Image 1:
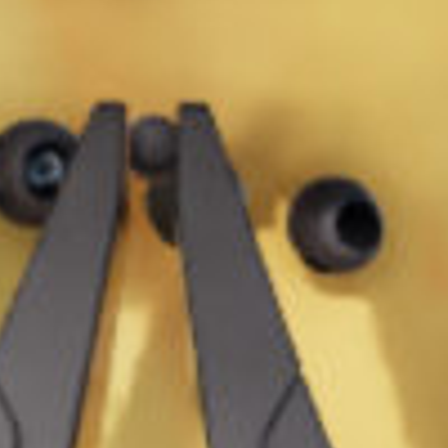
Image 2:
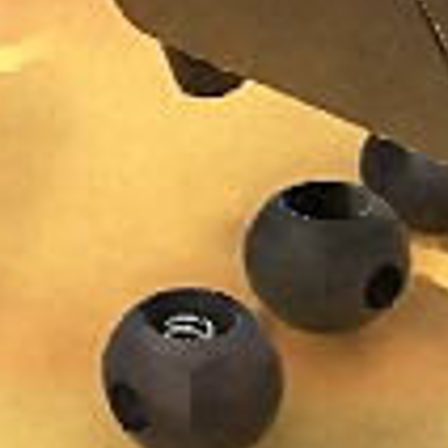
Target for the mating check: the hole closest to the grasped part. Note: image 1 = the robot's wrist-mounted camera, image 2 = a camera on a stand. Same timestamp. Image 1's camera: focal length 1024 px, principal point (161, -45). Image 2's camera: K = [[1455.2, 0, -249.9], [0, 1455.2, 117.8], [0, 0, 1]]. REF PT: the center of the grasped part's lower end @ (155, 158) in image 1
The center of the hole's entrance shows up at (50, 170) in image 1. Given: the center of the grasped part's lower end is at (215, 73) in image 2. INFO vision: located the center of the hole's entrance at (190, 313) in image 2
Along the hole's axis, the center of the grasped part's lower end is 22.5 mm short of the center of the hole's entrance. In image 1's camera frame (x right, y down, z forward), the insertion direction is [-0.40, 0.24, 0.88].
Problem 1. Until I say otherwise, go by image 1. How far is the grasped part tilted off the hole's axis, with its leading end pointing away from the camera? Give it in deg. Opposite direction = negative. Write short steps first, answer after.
Leading end at (155, 158)
10 mm back along its center line: (154, 145)
If it were straight, that would be at (185, 153)
The difference has a component of 26.5 px nearer to the camera
At about 6.79 px/mm, that's 26.5 / 6.79 = 3.9 mm
Its tail end leans asin(3.9 / 10) = 23° that way, so its leading end points further from the camera
=> 23

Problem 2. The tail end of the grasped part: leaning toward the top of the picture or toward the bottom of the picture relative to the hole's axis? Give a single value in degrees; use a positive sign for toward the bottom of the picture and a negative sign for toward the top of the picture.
-10

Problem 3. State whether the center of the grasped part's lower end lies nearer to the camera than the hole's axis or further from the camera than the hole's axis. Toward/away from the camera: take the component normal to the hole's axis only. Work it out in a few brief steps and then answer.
Image 1: leading end at (155, 158), hole at (50, 170)
Image 2: leading end at (215, 73), hole at (190, 313)
Let g be the gap along the axis, d the offset away from image 1's camera, and s the offset downward in image 1
s ≈ 1.1 mm
In image 1 it looks 15.0 mm out along the axis: 0.31 g + 0.95 d - 0.01 s = 15.0
In image 2 it looks 23.4 mm out along the axis: 0.86 g + 0.5 d - 0.11 s = 23.4
Solving: g = 22.4 mm, d = 8.5 mm
=> Further
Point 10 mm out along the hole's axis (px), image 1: (70, 166)
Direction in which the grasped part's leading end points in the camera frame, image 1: [0.02, 0.36, 0.93]
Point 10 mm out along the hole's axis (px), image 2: (188, 224)
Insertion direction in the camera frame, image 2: [0.13, 0.92, 0.38]
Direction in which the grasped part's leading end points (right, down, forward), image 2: [0.45, 0.68, 0.57]
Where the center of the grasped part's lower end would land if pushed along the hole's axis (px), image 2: (218, 273)
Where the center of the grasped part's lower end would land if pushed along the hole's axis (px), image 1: (101, 168)

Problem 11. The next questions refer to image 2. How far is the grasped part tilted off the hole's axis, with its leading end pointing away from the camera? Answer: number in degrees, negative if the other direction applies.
21

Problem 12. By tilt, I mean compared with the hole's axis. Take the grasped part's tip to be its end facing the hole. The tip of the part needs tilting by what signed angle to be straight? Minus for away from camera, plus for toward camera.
+21°
